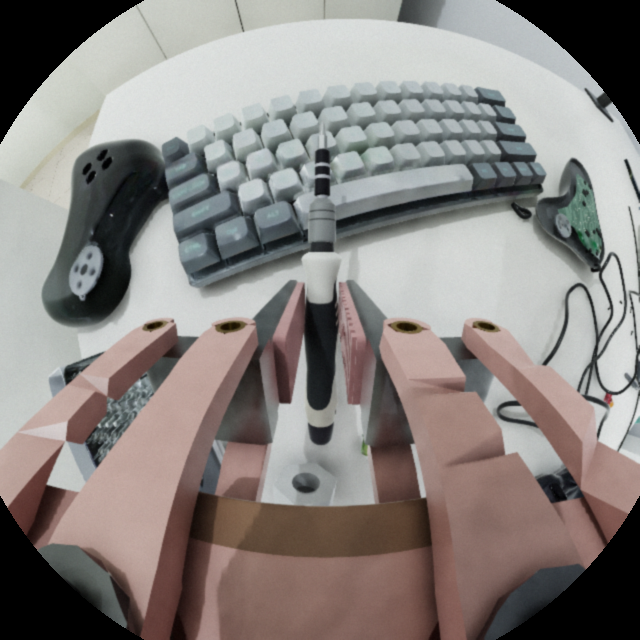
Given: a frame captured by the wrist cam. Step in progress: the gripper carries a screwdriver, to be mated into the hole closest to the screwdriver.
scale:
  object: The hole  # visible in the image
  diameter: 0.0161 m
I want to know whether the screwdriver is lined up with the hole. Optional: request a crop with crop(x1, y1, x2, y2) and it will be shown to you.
crop(220, 340, 410, 530)
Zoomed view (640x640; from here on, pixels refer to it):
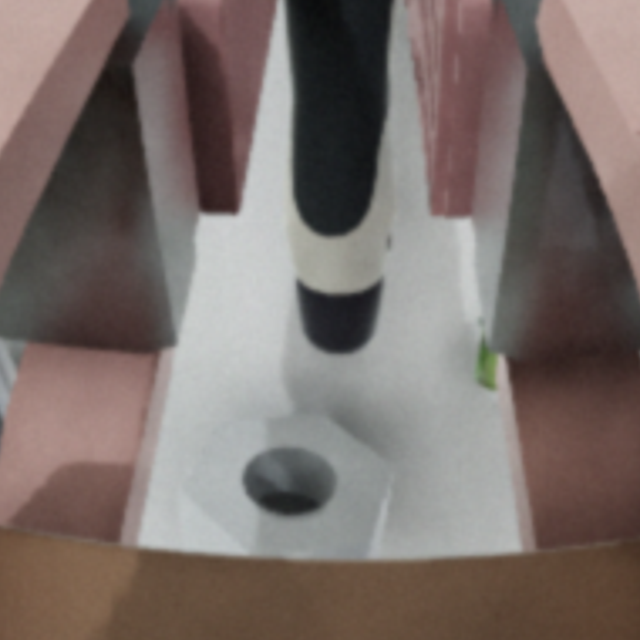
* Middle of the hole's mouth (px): (289, 479)
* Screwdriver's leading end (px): (339, 340)
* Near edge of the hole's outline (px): (285, 515)
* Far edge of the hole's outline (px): (293, 446)
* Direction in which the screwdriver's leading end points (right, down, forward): [-0.01, 0.97, 0.23]
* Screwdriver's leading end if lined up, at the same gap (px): (298, 370)
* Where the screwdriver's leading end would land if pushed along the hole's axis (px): (326, 449)

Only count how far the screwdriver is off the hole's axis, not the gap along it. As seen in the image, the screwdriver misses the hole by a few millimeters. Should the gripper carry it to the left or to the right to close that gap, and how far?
To the left, 5.8 mm

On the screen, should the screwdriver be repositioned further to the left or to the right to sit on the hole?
It should be repositioned further to the left.

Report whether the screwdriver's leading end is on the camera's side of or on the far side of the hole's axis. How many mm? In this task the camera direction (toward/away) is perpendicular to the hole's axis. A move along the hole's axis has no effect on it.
8.2 mm to the far side

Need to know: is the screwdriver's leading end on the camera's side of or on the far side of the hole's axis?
Far side

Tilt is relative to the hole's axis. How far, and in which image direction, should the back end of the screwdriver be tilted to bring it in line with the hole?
4.2° to the right

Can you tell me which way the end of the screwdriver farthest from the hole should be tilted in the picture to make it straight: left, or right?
Right
